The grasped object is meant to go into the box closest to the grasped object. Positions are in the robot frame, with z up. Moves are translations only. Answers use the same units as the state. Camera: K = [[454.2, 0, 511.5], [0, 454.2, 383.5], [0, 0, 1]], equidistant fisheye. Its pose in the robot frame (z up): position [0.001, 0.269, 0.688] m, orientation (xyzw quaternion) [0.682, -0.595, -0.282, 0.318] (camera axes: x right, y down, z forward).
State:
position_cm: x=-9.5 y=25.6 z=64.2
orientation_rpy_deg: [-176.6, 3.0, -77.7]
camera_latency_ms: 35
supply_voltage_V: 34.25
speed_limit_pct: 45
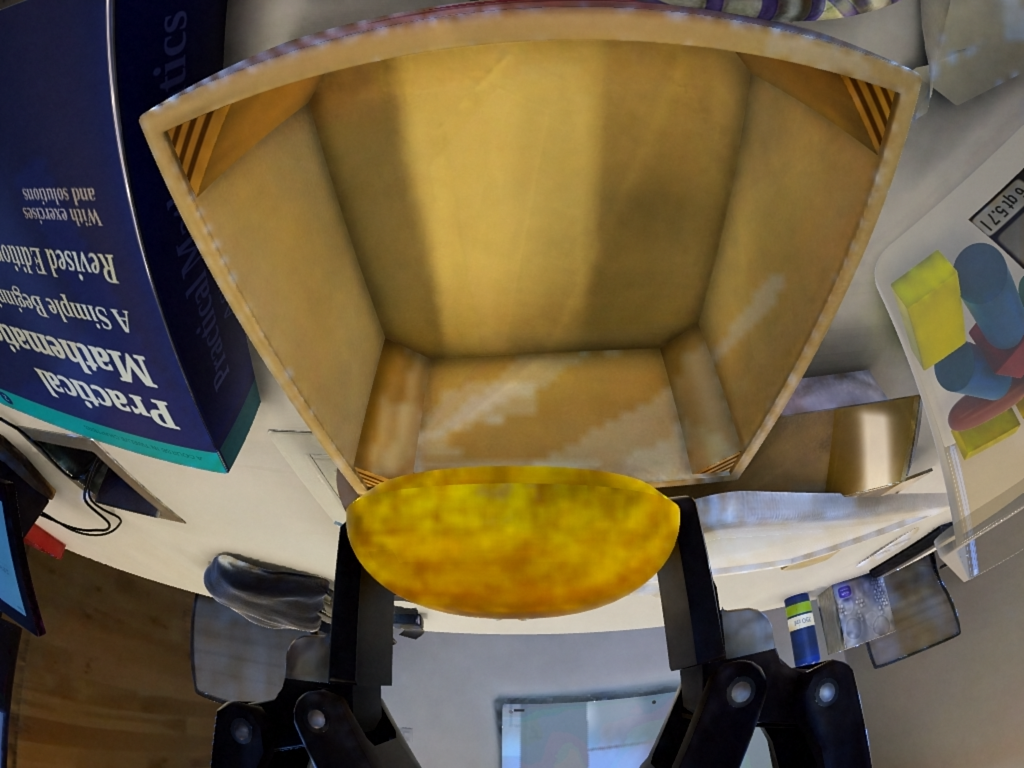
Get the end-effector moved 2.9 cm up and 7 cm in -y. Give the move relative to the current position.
x=0.0 y=-7.0 z=2.9
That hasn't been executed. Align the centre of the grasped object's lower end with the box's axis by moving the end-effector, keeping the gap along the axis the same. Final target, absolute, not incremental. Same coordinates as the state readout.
x=-7.1 y=25.2 z=64.2
